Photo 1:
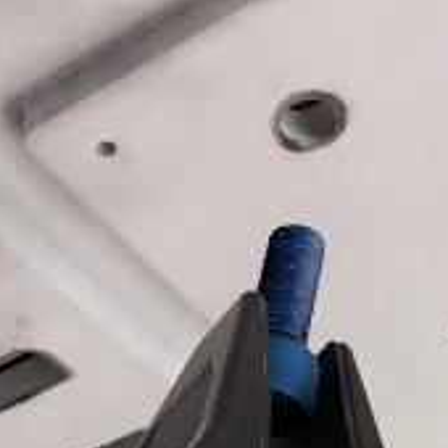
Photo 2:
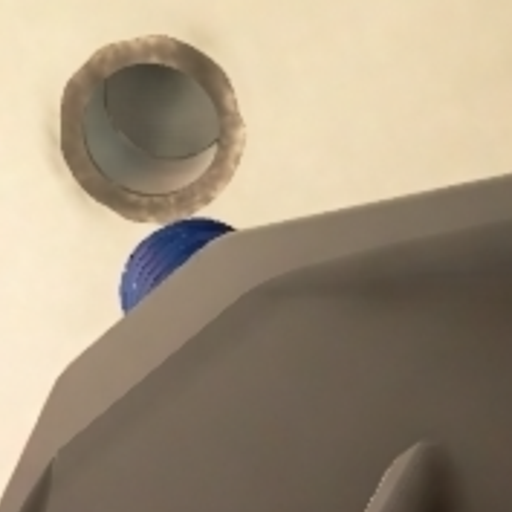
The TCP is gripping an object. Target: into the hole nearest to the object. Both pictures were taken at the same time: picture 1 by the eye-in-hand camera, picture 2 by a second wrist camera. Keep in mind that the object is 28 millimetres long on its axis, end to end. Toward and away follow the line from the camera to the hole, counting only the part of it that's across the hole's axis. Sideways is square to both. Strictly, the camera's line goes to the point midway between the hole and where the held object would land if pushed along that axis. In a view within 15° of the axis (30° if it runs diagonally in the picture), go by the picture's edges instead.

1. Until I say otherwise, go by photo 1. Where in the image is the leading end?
[297, 242]
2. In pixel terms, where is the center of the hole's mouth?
[309, 121]
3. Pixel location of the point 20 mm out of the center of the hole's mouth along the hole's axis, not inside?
[331, 209]
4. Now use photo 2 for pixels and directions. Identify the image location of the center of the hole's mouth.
[150, 130]
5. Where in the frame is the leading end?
[190, 284]
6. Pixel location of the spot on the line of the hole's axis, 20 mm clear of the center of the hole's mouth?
[101, 225]
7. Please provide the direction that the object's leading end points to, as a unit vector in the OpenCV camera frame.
[-0.12, -0.29, 0.95]
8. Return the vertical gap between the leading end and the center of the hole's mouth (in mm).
26.4 mm
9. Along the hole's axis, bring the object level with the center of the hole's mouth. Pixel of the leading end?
[238, 148]
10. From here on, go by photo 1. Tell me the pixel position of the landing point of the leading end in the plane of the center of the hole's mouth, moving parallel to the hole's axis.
[271, 123]
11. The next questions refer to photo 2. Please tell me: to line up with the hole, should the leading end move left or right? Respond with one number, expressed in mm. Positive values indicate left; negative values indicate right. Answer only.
5.9
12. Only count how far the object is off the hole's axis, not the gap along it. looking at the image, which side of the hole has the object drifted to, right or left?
right
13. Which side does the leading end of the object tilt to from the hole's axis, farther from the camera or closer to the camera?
farther
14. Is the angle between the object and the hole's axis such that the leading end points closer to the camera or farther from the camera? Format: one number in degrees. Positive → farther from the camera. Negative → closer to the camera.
9
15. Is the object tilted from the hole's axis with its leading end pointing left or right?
left
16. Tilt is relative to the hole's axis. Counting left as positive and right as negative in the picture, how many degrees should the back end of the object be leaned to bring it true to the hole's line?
17°
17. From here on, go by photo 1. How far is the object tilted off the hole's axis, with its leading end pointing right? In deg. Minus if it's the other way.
19
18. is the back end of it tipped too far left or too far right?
left
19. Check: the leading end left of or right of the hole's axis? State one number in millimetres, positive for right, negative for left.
-5.8
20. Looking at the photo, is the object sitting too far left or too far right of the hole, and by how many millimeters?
Too far left, 5.8 mm
